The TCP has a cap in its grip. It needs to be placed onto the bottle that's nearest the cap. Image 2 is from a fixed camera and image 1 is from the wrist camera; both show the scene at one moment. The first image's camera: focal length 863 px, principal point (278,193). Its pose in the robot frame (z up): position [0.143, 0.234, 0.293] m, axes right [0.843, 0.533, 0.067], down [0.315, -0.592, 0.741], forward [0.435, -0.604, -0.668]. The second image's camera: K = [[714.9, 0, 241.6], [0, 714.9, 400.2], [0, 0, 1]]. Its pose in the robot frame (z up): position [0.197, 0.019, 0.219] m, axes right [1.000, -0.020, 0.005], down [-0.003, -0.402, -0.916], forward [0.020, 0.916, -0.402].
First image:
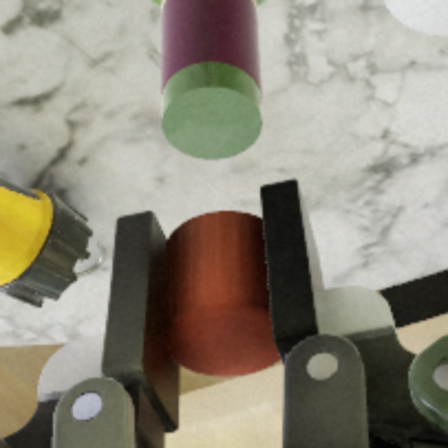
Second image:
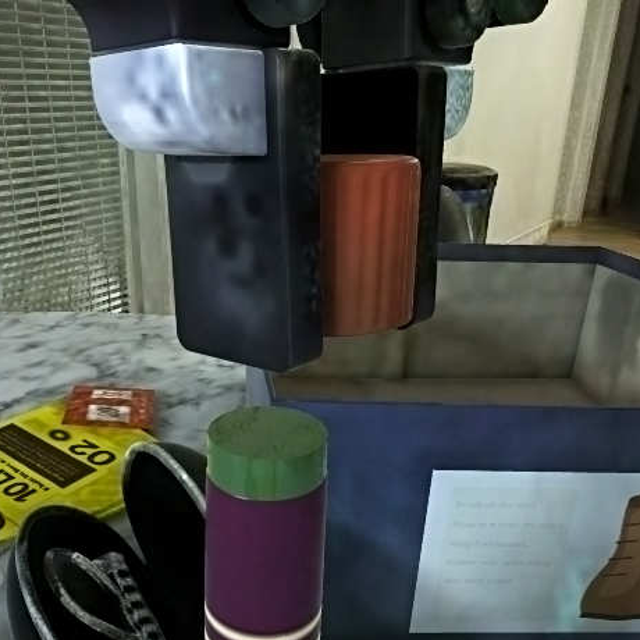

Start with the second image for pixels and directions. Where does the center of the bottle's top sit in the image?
(267,430)

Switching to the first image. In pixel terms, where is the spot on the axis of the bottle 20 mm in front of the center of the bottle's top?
(214,198)

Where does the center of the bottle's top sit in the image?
(212,125)

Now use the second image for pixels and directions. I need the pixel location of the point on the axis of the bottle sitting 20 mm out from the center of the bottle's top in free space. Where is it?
(270,318)

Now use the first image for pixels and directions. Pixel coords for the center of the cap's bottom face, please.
(225,251)

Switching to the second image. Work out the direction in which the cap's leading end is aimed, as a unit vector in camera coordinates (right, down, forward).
[0.02, 0.94, 0.35]

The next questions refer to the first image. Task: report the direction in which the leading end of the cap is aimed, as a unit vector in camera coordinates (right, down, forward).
[-0.07, -0.70, 0.71]

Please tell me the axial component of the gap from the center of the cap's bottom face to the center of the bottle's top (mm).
23.3 mm

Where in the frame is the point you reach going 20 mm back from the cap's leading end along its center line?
(228,334)

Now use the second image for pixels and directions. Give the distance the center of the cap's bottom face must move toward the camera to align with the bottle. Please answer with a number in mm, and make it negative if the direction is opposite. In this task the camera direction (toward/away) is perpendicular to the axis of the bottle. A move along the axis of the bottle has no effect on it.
-8.7

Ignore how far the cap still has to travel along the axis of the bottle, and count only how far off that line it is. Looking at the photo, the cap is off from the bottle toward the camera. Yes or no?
Yes

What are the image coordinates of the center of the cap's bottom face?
(327,315)

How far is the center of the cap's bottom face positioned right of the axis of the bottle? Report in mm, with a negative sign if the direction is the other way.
8.8

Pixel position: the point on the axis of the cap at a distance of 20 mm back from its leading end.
(330,171)

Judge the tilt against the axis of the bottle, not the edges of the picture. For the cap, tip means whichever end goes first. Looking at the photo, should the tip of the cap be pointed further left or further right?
It should be pointed further left.

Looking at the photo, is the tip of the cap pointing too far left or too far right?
It's pointing too far right.

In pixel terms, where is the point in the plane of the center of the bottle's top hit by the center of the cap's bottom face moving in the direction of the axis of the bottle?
(319,456)

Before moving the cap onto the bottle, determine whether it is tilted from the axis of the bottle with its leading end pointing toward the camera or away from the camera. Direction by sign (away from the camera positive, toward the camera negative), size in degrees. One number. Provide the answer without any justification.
-3

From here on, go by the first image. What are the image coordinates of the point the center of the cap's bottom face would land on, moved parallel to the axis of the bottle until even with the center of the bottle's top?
(222,166)

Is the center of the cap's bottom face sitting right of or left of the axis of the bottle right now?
right
